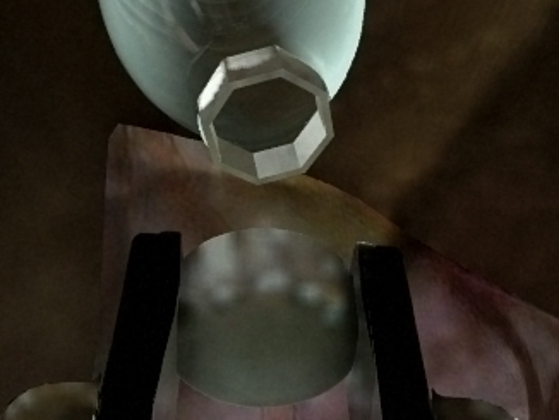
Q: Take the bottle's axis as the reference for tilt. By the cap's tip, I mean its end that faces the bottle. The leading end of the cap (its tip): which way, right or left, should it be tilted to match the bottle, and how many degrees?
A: Left, 7°
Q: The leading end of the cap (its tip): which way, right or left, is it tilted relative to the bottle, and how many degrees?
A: Right, 7°
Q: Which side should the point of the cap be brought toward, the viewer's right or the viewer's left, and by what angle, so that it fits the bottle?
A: The viewer's left, 7°
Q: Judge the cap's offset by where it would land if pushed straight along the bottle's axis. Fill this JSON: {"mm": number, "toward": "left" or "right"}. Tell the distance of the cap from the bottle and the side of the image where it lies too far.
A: {"mm": 7.0, "toward": "left"}
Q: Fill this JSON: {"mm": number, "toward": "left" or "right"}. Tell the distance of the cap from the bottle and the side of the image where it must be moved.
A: {"mm": 7.0, "toward": "right"}
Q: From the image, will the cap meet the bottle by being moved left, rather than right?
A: No
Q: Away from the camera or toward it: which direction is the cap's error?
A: Away from the camera.
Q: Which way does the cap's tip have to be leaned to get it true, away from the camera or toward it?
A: Toward
